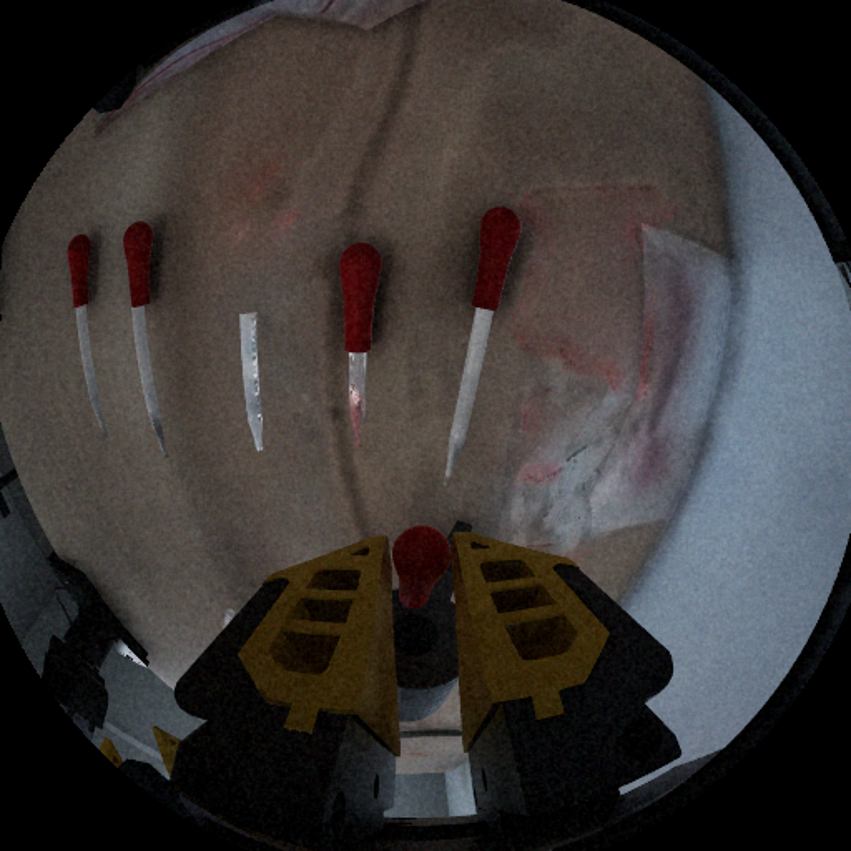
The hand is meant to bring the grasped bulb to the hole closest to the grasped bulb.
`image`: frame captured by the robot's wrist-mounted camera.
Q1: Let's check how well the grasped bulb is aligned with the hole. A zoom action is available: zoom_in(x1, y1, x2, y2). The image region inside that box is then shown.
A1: zoom_in(280, 430, 520, 670)
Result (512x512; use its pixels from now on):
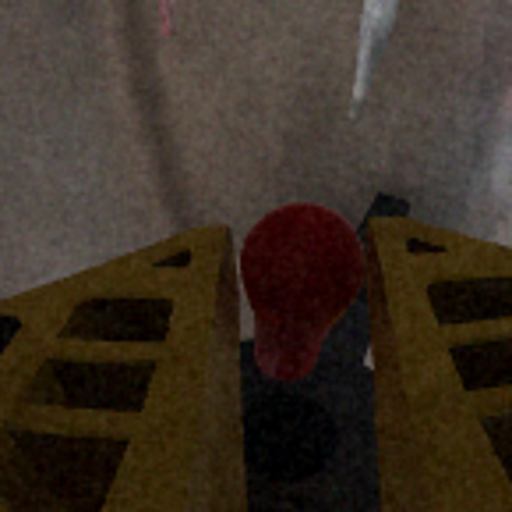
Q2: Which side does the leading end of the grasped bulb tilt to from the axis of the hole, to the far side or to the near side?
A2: Far side
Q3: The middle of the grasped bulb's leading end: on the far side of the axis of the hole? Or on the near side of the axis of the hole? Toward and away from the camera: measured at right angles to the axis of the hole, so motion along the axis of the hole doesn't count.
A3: Far side
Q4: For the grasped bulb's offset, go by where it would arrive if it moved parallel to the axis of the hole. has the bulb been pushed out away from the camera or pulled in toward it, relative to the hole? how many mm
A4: pushed out away from the camera, 9.7 mm
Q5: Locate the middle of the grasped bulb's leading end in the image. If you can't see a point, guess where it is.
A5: (285, 353)
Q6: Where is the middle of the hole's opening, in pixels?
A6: (287, 434)
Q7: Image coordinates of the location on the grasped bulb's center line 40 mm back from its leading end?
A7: (308, 236)
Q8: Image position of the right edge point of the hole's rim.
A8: (339, 445)
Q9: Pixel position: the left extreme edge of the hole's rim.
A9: (236, 422)
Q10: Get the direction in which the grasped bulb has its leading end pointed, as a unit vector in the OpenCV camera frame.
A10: [-0.09, 0.77, 0.63]
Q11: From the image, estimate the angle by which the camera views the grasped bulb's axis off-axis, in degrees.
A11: 20°
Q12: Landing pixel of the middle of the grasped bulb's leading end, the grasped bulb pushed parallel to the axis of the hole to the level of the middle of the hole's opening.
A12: (278, 386)
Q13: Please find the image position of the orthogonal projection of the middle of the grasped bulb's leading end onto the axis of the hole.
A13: (295, 404)
